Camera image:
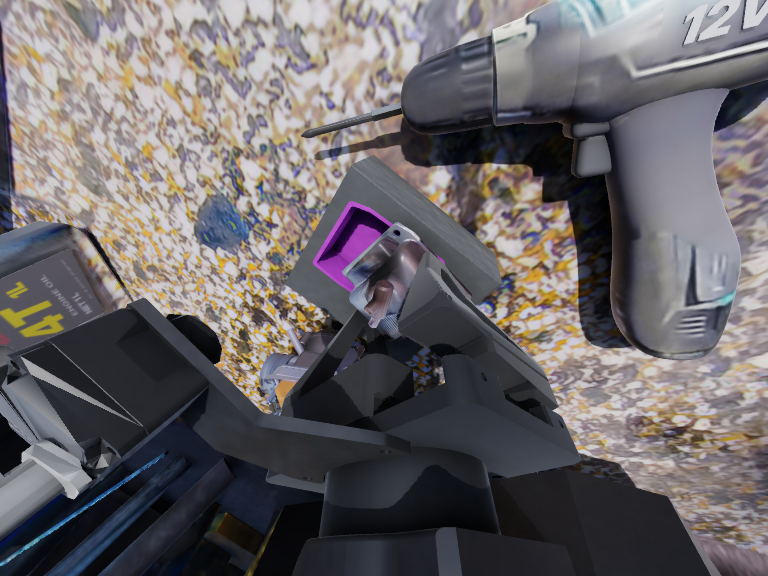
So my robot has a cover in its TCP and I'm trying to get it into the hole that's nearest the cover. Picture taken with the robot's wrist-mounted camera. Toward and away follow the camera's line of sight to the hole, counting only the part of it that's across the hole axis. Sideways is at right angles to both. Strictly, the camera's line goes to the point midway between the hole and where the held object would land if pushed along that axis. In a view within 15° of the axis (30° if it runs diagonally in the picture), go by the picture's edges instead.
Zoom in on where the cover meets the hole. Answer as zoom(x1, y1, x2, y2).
zoom(250, 50, 640, 440)
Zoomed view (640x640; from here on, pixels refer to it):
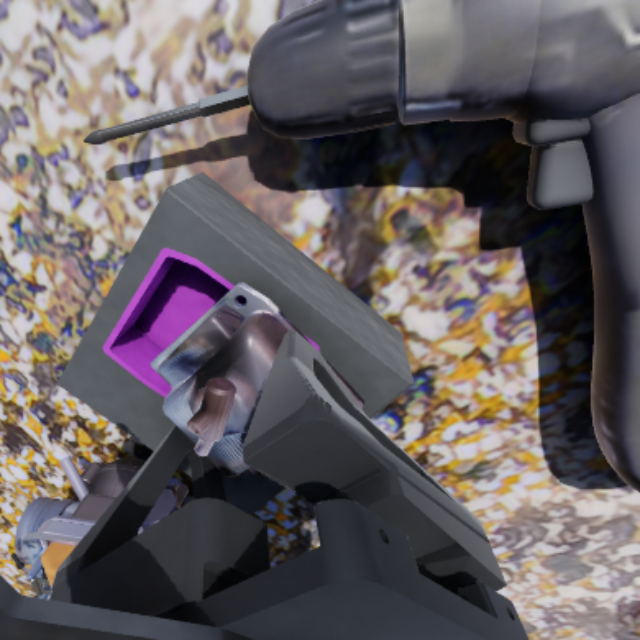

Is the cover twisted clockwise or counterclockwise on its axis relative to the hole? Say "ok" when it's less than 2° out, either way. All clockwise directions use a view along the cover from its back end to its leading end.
Clockwise

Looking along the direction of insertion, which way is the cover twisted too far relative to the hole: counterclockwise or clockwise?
clockwise

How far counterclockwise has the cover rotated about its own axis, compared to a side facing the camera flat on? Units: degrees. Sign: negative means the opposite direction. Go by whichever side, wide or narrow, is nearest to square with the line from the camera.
-24

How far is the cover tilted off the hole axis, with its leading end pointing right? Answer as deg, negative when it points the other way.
4

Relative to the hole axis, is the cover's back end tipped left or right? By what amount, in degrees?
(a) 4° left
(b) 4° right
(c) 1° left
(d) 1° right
a

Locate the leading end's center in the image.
(255, 382)

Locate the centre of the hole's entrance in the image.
(205, 351)

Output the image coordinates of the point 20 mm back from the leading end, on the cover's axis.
(243, 405)

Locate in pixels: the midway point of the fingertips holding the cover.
(243, 386)

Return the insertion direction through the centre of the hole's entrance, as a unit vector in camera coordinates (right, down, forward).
[0.23, -0.51, 0.83]

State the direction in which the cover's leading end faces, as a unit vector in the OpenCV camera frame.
[0.29, -0.45, 0.84]

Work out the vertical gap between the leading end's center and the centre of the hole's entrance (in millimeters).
9

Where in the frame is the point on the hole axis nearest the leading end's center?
(199, 361)

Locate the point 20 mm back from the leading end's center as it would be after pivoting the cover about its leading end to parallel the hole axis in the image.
(246, 409)

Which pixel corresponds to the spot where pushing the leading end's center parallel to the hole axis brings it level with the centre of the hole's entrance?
(259, 371)
